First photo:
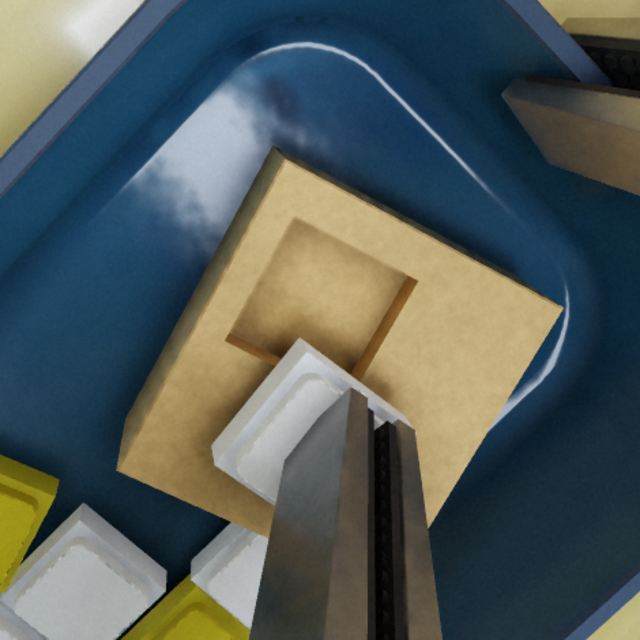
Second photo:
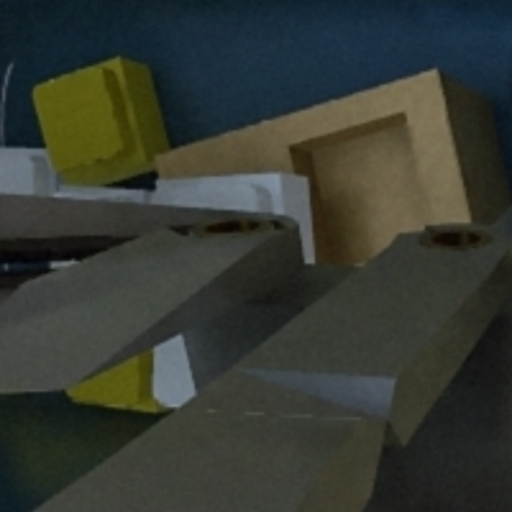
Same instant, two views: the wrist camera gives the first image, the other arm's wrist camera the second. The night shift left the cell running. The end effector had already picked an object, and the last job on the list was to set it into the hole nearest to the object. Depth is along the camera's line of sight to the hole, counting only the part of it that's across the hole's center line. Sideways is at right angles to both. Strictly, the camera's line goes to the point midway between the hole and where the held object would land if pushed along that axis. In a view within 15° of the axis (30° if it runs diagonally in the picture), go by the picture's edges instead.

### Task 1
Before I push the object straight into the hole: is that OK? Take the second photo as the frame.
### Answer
Not yet. Roll the object 10° counterclockwise, as seen from its tail end. Shift the object 15 mm up in the image and 20 mm towards the camera. Then push it straight in.
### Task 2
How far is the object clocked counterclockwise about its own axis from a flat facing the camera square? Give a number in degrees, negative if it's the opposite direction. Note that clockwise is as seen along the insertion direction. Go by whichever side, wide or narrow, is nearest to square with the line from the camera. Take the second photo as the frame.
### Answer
2
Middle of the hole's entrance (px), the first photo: [321, 310]
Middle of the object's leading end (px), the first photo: [308, 430]
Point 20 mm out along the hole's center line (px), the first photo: [335, 338]
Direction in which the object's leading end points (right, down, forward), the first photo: [-0.12, -0.21, 0.97]
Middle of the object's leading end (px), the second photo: [254, 247]
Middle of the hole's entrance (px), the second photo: [360, 194]
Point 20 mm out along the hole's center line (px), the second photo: [303, 184]
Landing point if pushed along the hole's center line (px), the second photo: [286, 248]
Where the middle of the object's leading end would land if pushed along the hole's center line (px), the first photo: [303, 411]
